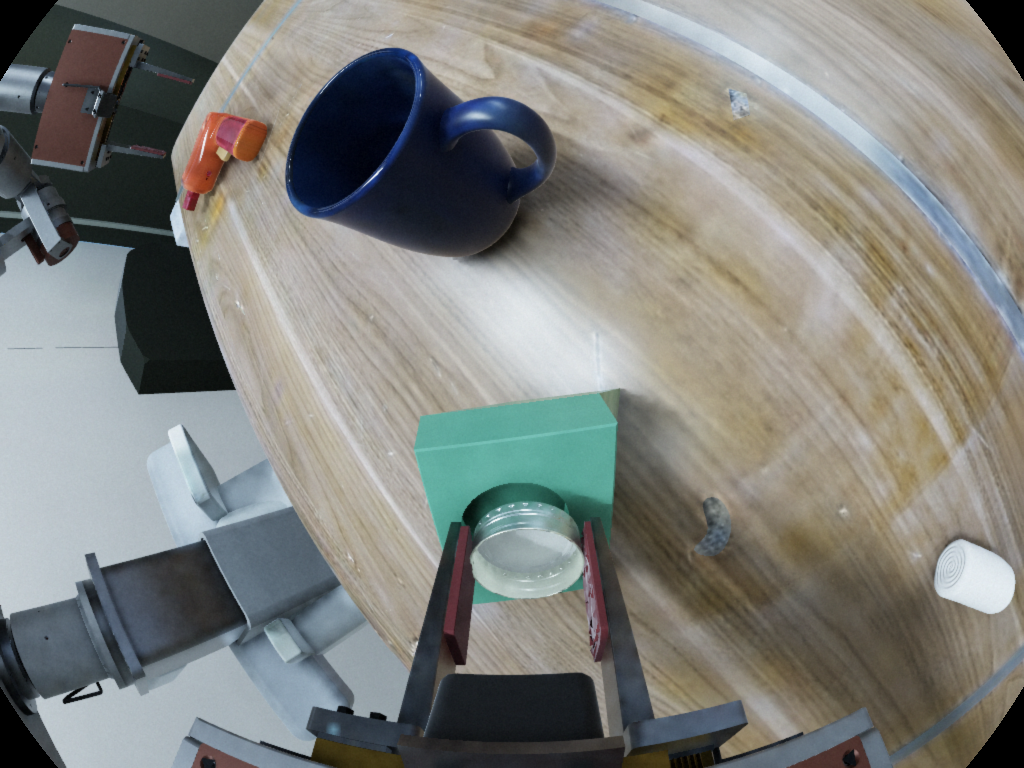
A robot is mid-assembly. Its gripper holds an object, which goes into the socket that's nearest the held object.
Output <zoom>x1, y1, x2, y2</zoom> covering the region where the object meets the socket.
<zoom>380, 400, 610, 630</zoom>
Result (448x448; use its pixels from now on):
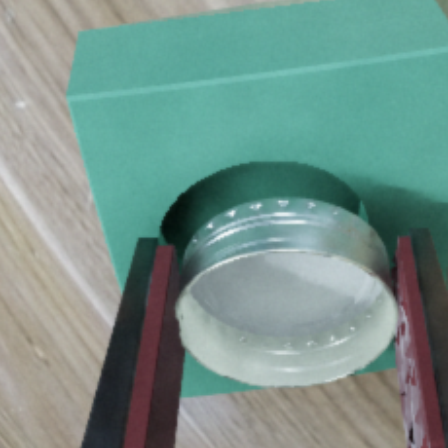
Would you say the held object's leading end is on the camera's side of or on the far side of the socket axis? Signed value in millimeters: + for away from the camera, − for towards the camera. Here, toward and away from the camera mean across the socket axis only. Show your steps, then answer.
Leading end at x=285, y=270, socket at x=264, y=242
Gap along the axis ≈ 9.1 mm
Pushed straight in, it lands at x=279, y=236
Its miss has a component of 3.0 px towards the camera
Scale that way ≈ 3.62 px/mm
Offset = 3.0 / 3.62 = 0.8 mm
Answer: -0.8
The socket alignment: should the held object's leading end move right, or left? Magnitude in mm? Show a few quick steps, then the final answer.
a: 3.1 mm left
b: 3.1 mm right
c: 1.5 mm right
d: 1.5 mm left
Leading end at x=285, y=270, socket at x=264, y=242
Gap along the axis ≈ 9.1 mm
Pushed straight in, it lands at x=279, y=236
Its miss has a component of 16.2 px right
Scale that way ≈ 5.18 px/mm
Offset = 16.2 / 5.18 = 3.1 mm
Answer: a
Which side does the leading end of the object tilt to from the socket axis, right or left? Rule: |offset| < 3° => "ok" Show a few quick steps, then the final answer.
Leading end at x=285, y=270
10 mm back along its center line: x=285, y=310
If it were straight, that would be at x=292, y=310
The difference has a component of 6.7 px left
At about 5.73 px/mm, that's 6.7 / 5.73 = 1.2 mm
Its back end leans asin(1.2 / 10) = 7° that way, so its leading end points right
Answer: right
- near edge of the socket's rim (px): x=250, y=162
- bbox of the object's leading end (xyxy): [182, 194, 387, 332]
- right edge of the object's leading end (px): x=388, y=260
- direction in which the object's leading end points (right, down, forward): [0.02, -0.43, 0.90]
